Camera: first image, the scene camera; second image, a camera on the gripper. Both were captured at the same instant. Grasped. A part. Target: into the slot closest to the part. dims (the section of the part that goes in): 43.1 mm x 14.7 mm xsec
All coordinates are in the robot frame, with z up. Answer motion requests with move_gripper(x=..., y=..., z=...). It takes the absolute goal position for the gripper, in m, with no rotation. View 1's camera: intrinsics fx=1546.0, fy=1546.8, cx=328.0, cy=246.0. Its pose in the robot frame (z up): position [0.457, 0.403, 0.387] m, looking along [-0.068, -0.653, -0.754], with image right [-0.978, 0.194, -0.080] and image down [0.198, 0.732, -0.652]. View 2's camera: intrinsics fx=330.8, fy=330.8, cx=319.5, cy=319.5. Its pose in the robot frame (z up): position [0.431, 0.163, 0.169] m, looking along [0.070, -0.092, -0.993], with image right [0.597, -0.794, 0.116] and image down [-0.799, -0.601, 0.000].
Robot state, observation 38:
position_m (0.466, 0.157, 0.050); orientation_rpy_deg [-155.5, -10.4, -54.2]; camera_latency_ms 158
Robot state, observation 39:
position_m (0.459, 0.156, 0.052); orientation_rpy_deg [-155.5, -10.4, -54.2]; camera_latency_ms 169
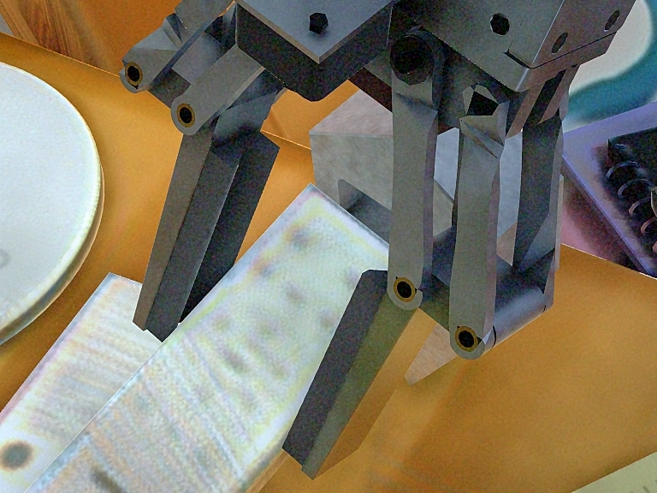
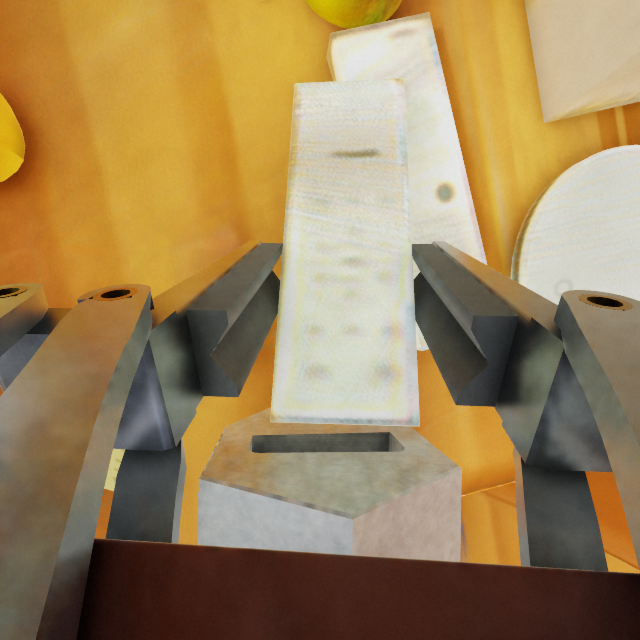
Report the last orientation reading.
[-155.5, -10.4, -54.2]
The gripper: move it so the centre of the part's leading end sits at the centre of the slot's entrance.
move_gripper(x=0.452, y=0.157, z=0.051)
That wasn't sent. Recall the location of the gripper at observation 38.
(0.466, 0.157, 0.050)
